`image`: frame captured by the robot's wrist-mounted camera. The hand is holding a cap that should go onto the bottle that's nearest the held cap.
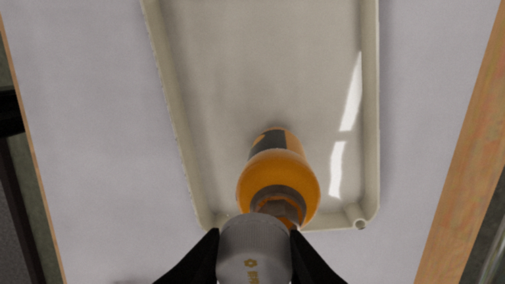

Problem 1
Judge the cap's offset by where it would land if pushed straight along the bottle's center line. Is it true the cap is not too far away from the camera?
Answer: Yes

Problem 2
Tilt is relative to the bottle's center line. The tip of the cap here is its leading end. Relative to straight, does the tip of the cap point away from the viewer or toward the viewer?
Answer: toward

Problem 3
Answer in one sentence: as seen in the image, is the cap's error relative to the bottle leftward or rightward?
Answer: Its error is leftward.

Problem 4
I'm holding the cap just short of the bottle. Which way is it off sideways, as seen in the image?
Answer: Left.

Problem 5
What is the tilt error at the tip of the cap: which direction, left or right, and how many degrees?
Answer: Left, 3.2°
